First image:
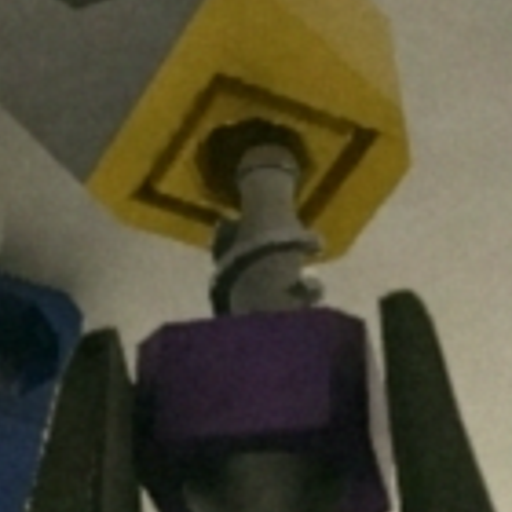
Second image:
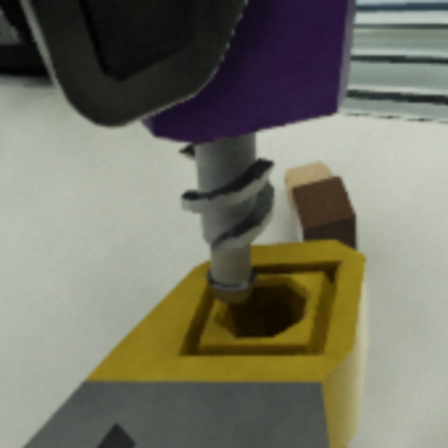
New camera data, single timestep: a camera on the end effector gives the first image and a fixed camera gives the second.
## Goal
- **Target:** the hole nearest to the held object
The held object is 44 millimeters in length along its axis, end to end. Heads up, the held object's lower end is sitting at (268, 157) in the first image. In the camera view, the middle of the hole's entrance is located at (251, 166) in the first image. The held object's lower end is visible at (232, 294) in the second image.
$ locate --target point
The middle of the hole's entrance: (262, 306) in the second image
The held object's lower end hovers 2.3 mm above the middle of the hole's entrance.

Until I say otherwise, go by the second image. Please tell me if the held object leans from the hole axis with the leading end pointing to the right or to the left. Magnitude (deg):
left, 11°
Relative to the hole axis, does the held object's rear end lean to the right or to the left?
right
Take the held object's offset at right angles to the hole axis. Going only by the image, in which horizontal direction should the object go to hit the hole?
Rightward
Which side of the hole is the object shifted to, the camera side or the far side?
The far side, 1.2 mm.
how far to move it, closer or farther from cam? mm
closer, 1.2 mm
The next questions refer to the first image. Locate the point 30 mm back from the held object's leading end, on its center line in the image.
(265, 442)
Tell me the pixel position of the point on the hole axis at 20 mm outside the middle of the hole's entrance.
(256, 319)
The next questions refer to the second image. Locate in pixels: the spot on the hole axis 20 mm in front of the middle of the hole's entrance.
(230, 151)
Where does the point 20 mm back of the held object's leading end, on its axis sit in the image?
(224, 128)
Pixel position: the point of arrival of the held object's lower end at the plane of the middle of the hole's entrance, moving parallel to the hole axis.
(236, 308)
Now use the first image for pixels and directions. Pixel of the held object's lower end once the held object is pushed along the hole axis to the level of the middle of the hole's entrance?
(267, 141)
